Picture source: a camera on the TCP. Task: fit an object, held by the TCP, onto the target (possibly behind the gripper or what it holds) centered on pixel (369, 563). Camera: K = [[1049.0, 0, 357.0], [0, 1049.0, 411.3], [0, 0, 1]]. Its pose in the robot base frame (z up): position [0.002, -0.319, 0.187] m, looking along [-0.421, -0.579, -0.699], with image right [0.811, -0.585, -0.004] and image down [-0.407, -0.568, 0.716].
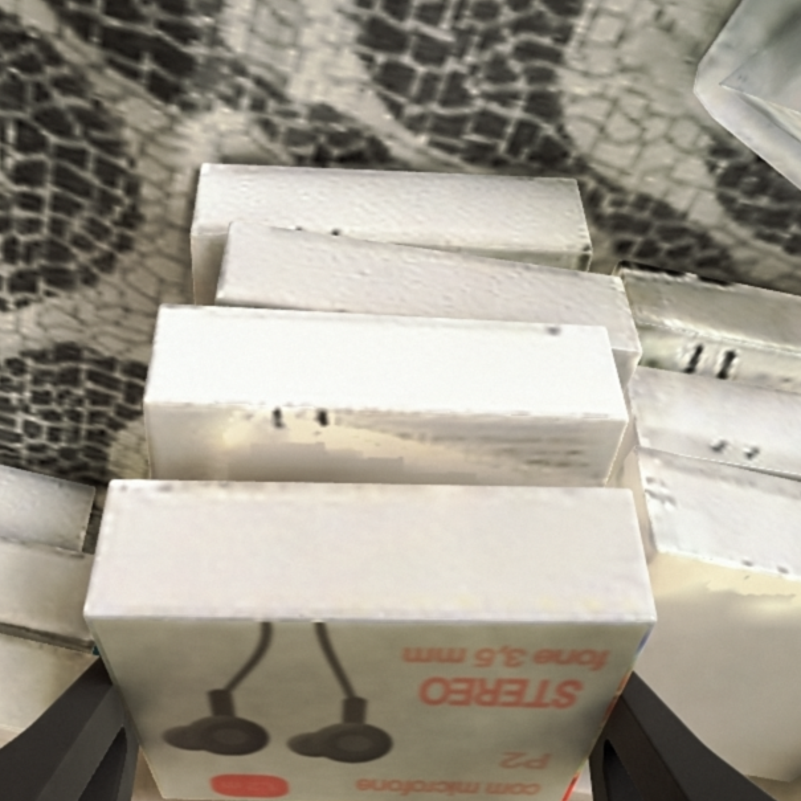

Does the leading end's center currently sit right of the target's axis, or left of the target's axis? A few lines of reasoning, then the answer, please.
Leading end at (365, 603), target at (369, 563)
Gap along the axis ≈ 9.1 mm
Pushed straight on, it lands at (365, 560)
Its miss has a component of 3.6 px left
Scale that way ≈ 5.67 px/mm
Offset = 3.6 / 5.67 = 0.6 mm
Answer: left
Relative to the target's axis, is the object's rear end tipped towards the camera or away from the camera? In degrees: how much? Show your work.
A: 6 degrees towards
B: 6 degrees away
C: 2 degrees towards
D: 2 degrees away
Leading end at (365, 603)
20 mm back along its center line: (363, 716)
If it were straight, that would be at (366, 710)
The difference has a component of 6.3 px away from the camera
At about 3.13 px/mm, that's 6.3 / 3.13 = 2.0 mm
Its rear end leans asin(2.0 / 20) = 6° that way, so its leading end points towards the camera
Answer: B
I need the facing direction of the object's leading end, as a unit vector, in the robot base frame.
[0.08, 0.07, -0.99]
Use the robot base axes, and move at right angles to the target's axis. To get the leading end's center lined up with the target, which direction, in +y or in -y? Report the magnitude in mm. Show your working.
Move right ≈ 0.6 mm, along [0.82, -0.58, 0.00]
Move away from the camera ≈ 1.0 mm, along [-0.58, -0.82, 0.00]
y: 0.6 × -0.58 + 1.0 × -0.82 = -1.2 mm
Answer: 1.2 mm -y
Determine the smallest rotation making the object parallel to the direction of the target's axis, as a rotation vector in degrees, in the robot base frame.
[-4, 4, 0]
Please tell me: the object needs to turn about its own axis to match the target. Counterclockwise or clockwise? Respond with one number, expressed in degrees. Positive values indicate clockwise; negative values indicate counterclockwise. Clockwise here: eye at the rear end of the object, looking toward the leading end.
3
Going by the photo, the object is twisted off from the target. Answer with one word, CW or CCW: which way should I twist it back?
CW
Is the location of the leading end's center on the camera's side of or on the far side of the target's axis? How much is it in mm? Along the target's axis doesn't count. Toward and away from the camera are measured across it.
1.0 mm to the camera's side
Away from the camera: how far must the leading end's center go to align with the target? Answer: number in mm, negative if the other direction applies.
1.0
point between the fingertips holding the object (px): (365, 668)
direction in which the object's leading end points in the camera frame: [0.02, -0.78, 0.62]
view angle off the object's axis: 62 degrees
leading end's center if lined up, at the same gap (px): (369, 606)
